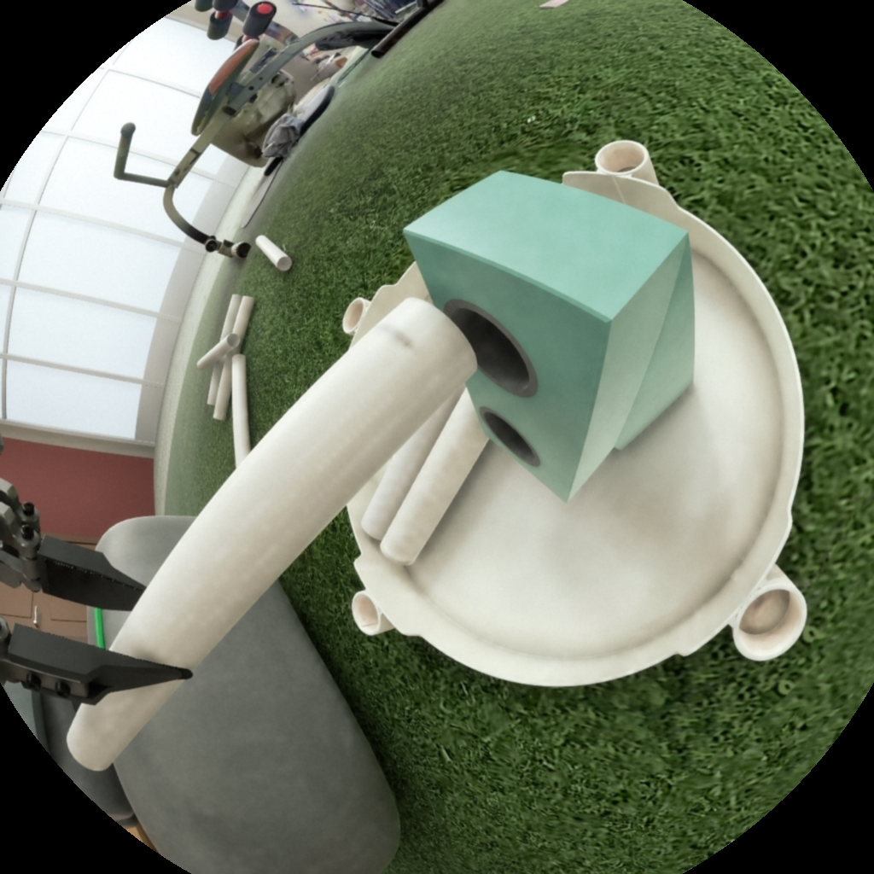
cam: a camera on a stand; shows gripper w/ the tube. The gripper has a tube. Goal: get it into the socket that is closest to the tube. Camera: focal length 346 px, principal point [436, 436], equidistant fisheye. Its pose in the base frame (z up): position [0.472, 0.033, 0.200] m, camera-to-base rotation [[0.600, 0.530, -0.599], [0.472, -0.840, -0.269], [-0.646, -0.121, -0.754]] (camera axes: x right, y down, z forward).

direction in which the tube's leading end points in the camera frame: [0.68, -0.71, 0.15]
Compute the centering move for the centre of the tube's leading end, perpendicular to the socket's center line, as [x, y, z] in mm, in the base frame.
[12.7, -2.3, -4.5]
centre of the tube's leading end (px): [439, 336]
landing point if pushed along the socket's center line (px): [454, 323]
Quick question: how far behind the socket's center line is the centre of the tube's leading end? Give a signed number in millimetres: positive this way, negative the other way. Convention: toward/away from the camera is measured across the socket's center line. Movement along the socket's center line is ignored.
5.5
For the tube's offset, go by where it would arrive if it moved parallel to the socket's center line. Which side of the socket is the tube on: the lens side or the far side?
the far side
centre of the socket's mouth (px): [488, 350]
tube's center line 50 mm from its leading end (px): [315, 459]
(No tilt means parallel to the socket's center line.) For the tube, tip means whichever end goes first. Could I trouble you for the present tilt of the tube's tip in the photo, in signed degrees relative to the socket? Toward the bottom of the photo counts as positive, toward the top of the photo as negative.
-2°
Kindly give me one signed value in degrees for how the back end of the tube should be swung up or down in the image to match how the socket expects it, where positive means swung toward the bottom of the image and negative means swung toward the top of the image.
-2°
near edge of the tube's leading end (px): [452, 320]
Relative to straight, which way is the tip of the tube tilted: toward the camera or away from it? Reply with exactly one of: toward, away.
away
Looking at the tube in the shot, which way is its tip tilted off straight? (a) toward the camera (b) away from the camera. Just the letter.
b
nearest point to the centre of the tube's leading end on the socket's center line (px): [473, 364]
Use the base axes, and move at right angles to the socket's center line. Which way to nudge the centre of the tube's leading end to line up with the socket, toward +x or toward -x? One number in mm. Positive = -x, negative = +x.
-12.7
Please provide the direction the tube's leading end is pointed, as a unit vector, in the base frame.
[-0.06, 0.88, -0.47]
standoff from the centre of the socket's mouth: 6.2 mm
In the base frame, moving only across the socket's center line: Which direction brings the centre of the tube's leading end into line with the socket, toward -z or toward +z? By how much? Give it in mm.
-z, 4.5 mm
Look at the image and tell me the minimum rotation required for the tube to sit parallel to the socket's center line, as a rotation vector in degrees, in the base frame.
[1, -1, -3]
